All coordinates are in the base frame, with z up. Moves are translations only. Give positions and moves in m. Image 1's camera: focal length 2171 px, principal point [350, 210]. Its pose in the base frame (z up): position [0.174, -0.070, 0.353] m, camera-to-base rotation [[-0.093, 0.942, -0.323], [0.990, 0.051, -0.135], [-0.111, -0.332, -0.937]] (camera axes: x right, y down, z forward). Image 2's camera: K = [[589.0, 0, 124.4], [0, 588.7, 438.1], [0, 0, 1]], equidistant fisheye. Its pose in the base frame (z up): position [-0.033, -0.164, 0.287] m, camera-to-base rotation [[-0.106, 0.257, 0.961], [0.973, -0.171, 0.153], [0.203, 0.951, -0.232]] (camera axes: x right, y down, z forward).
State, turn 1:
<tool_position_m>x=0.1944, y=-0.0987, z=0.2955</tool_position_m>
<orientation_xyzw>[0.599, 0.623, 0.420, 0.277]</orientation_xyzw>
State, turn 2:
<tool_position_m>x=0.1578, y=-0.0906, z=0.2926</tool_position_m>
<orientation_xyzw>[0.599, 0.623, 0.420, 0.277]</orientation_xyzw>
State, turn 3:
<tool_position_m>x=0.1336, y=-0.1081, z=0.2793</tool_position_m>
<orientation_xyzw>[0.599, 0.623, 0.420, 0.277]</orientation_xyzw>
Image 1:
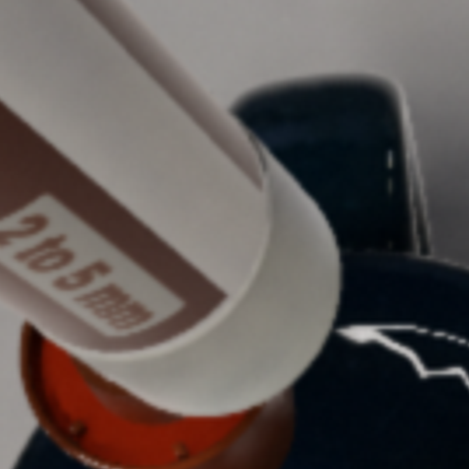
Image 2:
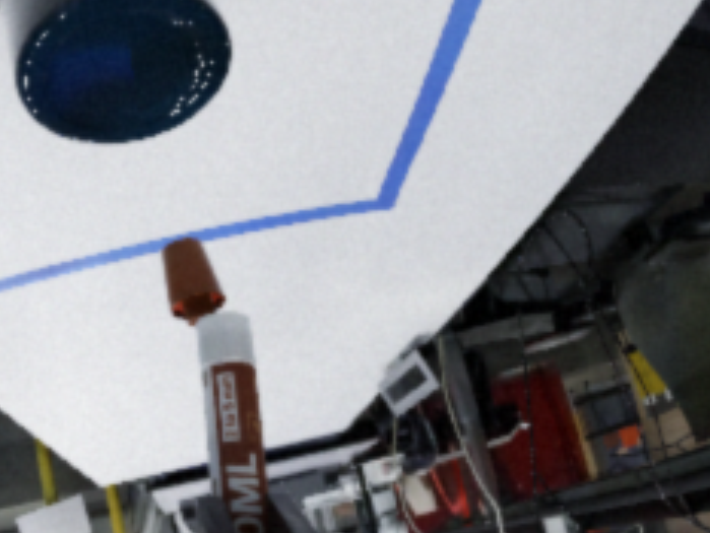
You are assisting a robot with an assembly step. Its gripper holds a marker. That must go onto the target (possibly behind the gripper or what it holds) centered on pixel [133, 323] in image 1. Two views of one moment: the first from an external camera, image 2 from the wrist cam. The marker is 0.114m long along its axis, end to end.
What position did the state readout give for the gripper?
x=0.1336, y=-0.1081, z=0.2793
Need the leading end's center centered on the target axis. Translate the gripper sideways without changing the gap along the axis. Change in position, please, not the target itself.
x=0.0021, y=-0.0059, z=0.0000
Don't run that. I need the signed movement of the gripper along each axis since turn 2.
x=-0.0242, y=-0.0175, z=-0.0133
